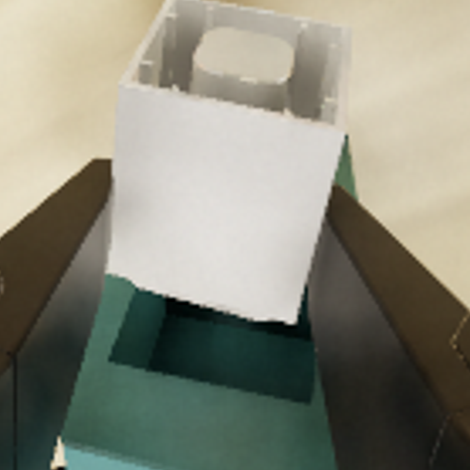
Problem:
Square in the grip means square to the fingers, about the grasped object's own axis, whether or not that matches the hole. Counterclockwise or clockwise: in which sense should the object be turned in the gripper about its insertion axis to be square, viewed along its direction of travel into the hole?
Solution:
Counterclockwise
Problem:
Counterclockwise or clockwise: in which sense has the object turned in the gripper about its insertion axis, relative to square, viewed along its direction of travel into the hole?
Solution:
Clockwise
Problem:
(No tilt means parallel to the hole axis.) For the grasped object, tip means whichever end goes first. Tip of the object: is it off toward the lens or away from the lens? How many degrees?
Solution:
Away from the lens, 3°
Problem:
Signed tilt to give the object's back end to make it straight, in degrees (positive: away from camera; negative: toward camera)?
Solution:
+3°
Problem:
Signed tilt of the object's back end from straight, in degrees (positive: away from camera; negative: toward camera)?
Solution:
-3°
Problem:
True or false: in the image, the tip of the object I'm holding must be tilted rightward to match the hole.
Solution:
True
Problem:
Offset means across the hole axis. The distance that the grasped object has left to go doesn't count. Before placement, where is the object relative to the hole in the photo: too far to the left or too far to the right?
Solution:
It's too far to the left.
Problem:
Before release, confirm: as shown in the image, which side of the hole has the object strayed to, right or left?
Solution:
Left
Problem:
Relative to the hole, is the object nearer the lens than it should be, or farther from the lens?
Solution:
Farther
